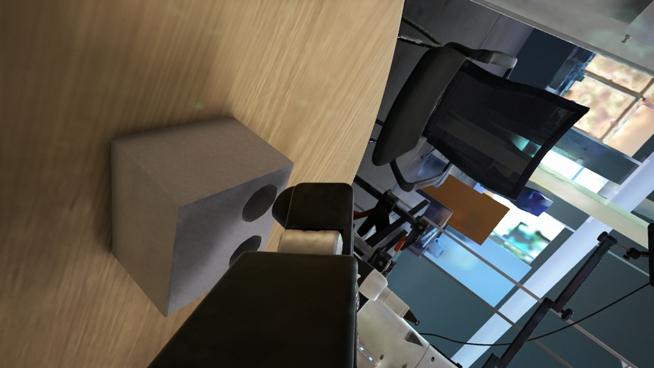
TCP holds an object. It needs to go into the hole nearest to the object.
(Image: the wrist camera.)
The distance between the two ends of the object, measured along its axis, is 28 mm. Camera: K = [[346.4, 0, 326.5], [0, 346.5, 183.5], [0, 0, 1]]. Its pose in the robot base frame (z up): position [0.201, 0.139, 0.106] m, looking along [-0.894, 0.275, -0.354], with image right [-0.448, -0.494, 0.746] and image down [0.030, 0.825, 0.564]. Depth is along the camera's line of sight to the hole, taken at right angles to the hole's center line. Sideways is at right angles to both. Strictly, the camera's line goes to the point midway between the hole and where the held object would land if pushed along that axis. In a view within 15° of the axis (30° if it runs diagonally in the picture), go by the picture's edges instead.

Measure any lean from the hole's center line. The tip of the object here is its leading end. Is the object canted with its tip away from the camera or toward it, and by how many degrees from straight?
Tip away from the camera, 10°
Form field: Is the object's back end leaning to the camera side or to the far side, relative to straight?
The back end leans 10° to the camera side.
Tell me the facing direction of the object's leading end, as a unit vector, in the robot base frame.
[-0.16, 0.09, -0.98]
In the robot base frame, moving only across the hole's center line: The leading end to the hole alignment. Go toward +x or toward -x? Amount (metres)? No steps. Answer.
+x, 0.0024 m
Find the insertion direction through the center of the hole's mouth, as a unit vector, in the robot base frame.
[0.00, 0.00, -1.00]
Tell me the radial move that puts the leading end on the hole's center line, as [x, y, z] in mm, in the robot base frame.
[2.4, 6.8, 0.0]
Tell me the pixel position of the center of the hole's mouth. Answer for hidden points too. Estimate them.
(260, 203)
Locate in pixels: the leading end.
(287, 203)
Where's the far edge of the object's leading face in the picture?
(295, 210)
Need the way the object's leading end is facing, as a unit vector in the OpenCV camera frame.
[-0.70, -0.49, 0.52]
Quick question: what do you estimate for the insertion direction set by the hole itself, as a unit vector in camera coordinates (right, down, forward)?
[-0.75, -0.56, 0.35]
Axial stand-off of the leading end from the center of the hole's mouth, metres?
0.0095 m
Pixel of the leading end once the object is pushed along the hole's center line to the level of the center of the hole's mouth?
(271, 189)
